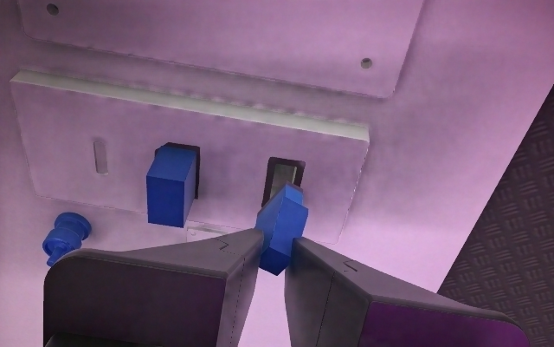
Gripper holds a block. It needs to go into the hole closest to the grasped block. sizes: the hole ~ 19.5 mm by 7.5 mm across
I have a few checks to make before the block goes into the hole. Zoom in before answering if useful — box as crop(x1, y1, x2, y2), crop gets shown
crop(140, 100, 340, 300)
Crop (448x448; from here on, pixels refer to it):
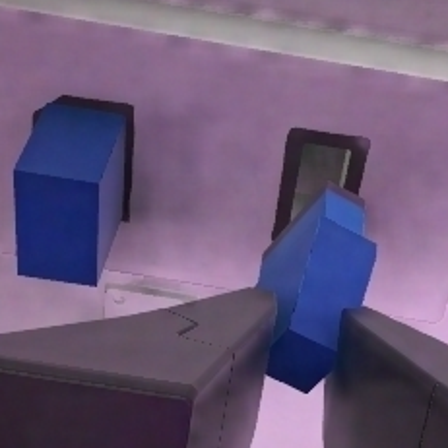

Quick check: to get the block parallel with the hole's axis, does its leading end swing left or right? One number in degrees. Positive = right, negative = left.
1

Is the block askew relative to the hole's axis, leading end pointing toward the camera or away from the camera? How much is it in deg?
Toward, 1°

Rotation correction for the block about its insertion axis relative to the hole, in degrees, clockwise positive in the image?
-24

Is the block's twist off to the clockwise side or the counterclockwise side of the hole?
clockwise

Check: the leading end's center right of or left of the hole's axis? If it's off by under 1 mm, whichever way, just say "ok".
ok

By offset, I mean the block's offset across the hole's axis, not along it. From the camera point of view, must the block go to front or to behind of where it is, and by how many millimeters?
To behind, 1.8 mm

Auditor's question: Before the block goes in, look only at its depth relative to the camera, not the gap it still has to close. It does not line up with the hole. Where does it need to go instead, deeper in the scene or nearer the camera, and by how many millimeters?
Deeper in the scene, 1.8 mm

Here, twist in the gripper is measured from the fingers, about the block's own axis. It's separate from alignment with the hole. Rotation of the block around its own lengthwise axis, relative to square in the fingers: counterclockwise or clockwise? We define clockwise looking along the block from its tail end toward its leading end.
Clockwise
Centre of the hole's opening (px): (318, 194)
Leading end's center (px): (312, 227)
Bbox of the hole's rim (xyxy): [286, 142, 352, 243]
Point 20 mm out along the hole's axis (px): (307, 284)
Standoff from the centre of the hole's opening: 9.8 mm
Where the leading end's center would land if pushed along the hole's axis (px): (317, 185)
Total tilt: 1°
